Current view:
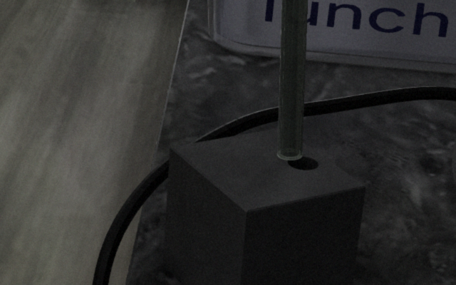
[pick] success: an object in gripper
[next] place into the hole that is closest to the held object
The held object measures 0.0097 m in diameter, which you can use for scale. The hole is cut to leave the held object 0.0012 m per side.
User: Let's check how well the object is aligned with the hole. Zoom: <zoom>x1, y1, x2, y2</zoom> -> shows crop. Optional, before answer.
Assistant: <zoom>220, 40, 360, 180</zoom>
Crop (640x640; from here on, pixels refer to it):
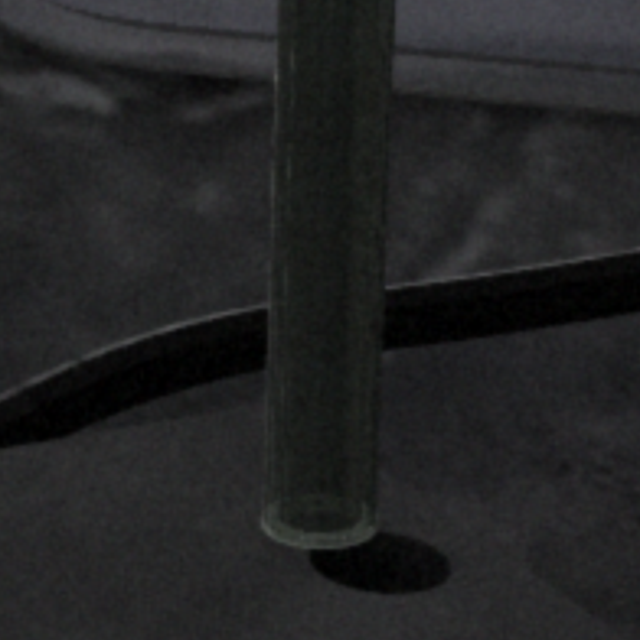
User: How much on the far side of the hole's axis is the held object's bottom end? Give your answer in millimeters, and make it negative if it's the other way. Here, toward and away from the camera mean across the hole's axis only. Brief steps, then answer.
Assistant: Lower end at (319, 526), hole at (380, 562)
Gap along the axis ≈ 2.2 mm
Pushed straight in, it lands at (316, 549)
Its miss has a component of 6.2 px further from the camera
Scale that way ≈ 4.95 px/mm
Offset = 6.2 / 4.95 = 1.3 mm
=> 1.3
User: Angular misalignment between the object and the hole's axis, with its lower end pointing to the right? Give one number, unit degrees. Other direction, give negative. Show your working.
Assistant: Lower end at (319, 526)
30 mm back along its center line: (330, 196)
If it were straight, that would be at (353, 201)
The difference has a component of 23.7 px to the left
At about 12.06 px/mm, that's 23.7 / 12.06 = 2.0 mm
Its tail end leans asin(2.0 / 30) = 4° that way, so its lower end points to the right
=> 4
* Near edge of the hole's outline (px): (377, 593)
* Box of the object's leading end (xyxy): [261, 503, 376, 549]
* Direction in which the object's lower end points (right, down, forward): [-0.01, 0.92, 0.39]
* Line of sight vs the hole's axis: 65°
